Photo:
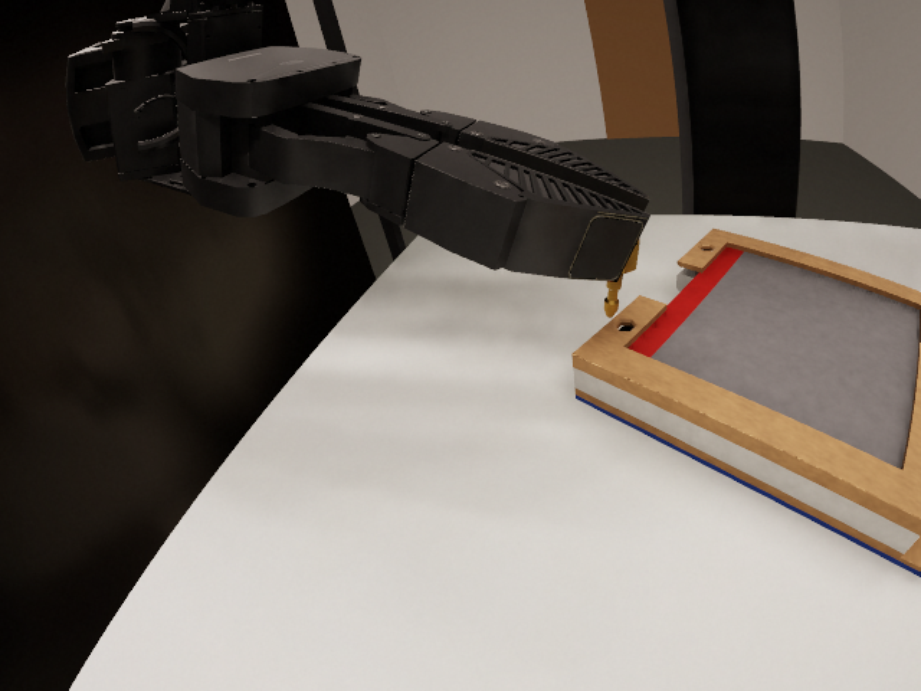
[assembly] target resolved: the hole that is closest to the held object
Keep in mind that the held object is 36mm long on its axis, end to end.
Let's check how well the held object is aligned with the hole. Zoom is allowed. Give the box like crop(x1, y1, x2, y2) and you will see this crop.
crop(530, 230, 680, 380)
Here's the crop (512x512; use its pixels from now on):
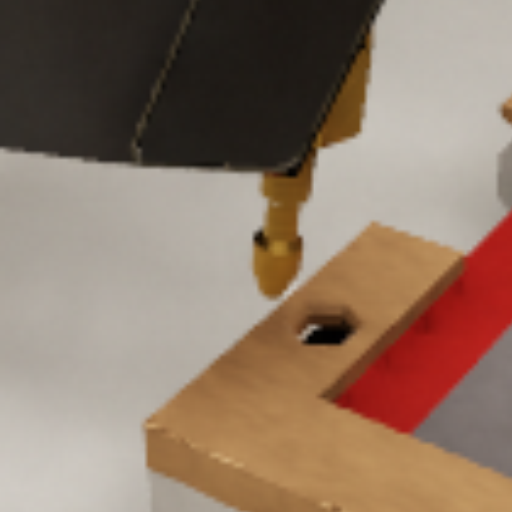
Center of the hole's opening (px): (324, 324)
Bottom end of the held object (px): (271, 294)
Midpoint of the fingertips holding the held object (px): (346, 21)
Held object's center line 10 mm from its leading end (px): (281, 223)
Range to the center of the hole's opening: 19.6 cm
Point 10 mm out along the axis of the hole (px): (322, 255)
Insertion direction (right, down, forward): [0.22, 0.79, 0.57]
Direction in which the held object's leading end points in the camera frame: [0.07, 0.78, 0.62]
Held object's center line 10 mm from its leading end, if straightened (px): (267, 222)
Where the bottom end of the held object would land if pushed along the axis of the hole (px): (273, 351)

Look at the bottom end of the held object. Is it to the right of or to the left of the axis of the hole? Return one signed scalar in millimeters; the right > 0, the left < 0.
-6.5

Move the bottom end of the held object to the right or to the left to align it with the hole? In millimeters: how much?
6.5 mm right

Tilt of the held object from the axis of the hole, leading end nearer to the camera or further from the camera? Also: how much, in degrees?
0.8 degrees further

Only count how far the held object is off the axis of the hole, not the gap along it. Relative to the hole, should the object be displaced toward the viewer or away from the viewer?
Away from the viewer

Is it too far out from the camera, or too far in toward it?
Too far in toward the camera, 5.5 mm.

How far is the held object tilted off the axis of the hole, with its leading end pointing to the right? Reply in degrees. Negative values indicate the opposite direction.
-9.2

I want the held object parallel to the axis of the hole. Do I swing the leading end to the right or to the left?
Right
